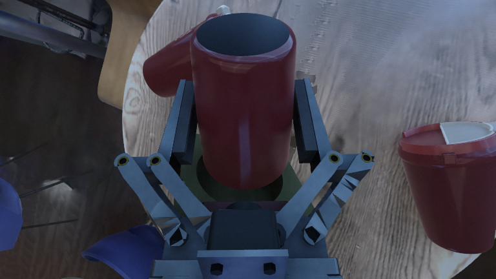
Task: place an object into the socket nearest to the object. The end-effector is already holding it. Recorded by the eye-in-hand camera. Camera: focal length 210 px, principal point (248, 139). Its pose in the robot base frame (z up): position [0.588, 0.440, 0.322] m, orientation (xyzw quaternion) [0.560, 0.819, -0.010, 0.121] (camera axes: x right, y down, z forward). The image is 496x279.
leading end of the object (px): (245, 150)
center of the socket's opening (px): (240, 171)
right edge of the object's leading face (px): (288, 157)
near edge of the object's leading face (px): (237, 189)
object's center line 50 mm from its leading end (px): (244, 113)
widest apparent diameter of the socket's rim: 88 px
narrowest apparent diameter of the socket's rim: 63 px
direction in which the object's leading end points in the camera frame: [0.01, 0.63, 0.78]
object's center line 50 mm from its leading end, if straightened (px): (258, 105)
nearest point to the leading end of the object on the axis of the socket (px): (245, 155)
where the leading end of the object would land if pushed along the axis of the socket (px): (241, 165)
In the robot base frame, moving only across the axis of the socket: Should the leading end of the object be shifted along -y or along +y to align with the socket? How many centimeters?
+y, 0.25 cm
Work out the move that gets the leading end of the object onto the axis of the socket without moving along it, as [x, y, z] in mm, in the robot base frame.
[3.2, 2.5, 6.8]
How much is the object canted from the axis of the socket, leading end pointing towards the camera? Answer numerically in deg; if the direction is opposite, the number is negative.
-16
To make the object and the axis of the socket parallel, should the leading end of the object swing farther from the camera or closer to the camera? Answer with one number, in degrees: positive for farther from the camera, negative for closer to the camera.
-16
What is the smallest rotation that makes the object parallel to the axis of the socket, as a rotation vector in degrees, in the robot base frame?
[-3, -18, -6]
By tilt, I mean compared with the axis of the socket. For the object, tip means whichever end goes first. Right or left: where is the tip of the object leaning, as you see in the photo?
right
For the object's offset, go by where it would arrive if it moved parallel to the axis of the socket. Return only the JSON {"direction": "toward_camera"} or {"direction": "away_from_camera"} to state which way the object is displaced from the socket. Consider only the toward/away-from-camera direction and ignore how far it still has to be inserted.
{"direction": "away_from_camera"}
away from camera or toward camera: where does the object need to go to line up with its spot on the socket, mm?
toward camera, 7.9 mm
